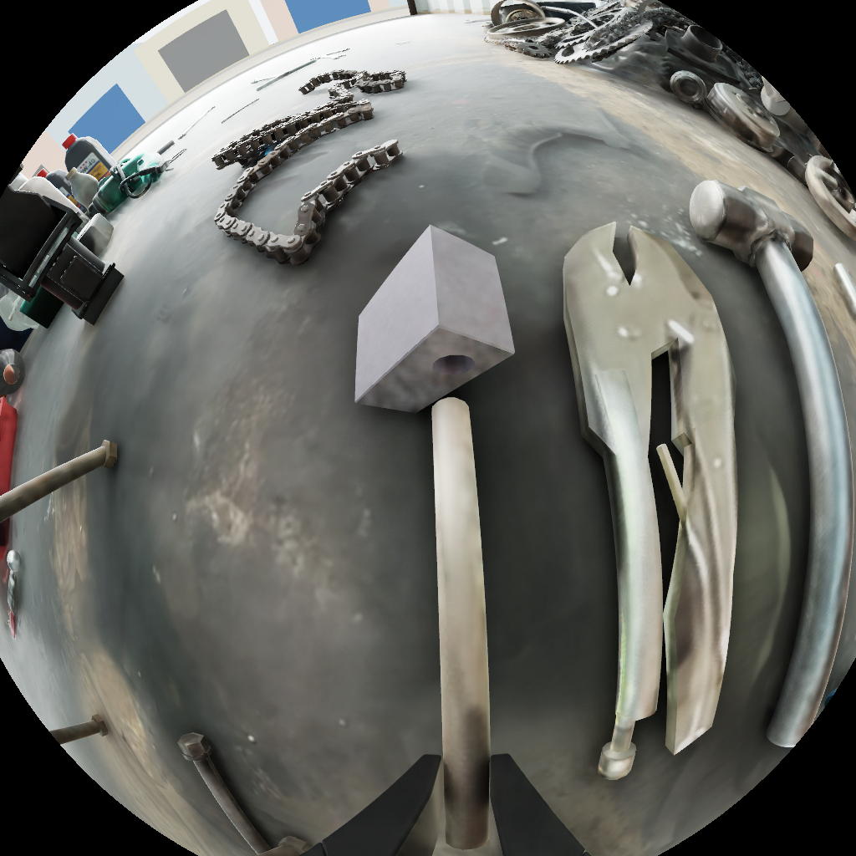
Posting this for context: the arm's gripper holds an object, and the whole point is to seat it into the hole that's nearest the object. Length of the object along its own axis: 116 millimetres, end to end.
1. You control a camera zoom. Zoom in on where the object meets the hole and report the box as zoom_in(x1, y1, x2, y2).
zoom_in(300, 320, 550, 570)
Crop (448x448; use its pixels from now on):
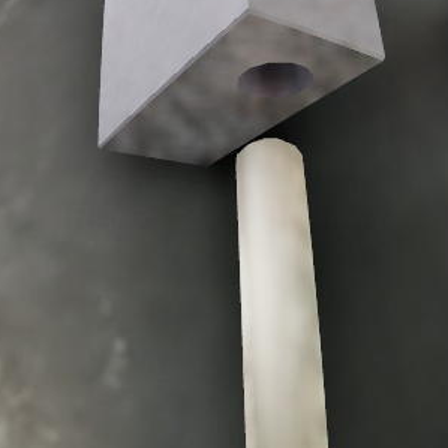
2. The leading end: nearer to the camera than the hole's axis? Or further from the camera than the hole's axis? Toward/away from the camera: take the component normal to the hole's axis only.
further
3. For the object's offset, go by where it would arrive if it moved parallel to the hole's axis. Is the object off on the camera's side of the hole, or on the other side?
the other side
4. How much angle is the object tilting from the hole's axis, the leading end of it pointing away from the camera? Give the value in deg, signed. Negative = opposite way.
13
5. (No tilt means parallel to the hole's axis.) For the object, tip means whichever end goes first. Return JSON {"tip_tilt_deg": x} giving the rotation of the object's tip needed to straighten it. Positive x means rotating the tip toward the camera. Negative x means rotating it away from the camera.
{"tip_tilt_deg": 13}
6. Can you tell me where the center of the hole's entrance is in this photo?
(275, 80)
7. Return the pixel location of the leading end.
(268, 152)
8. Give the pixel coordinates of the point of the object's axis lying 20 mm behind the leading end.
(276, 275)
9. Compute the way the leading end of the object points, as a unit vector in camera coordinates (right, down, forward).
[-0.03, -0.86, 0.51]
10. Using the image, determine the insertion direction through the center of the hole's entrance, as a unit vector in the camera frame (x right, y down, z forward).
[-0.05, -0.95, 0.29]
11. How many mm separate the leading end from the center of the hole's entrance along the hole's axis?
8.3 mm
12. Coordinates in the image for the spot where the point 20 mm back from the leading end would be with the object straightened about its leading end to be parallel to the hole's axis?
(277, 283)
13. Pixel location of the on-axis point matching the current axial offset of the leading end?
(280, 133)
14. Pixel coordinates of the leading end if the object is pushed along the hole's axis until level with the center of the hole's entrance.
(264, 103)
